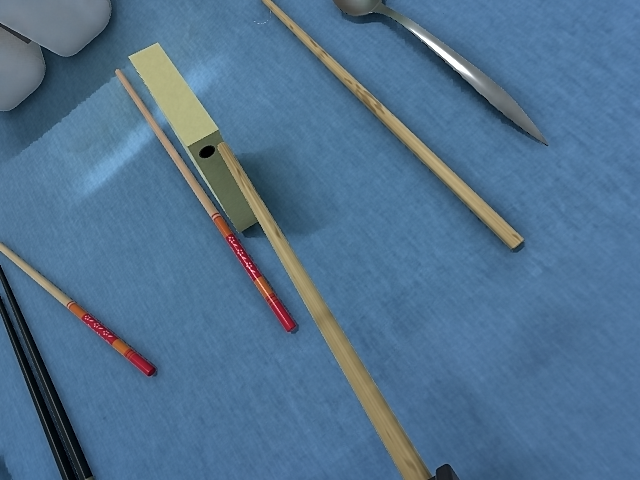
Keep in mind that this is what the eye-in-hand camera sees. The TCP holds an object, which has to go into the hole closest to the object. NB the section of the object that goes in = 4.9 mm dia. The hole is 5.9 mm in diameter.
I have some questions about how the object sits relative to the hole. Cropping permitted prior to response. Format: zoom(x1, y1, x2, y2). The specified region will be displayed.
zoom(160, 60, 300, 200)
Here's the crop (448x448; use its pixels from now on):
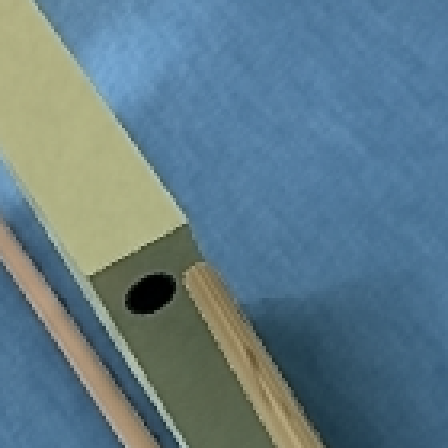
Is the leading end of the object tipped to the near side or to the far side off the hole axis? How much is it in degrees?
2 degrees to the far side
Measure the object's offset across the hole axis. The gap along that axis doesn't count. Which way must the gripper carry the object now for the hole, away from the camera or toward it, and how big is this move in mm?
Away from the camera, 9.0 mm.
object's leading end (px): x=197, y=272
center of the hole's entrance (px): x=151, y=294
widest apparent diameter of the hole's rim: 47 px
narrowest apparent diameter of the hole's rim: 30 px
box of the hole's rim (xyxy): [129, 276, 172, 311]
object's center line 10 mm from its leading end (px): x=234, y=334
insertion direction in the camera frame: [-0.56, -0.77, 0.31]
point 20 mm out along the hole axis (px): x=229, y=410
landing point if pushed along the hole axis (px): x=166, y=226
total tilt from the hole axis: 4 degrees
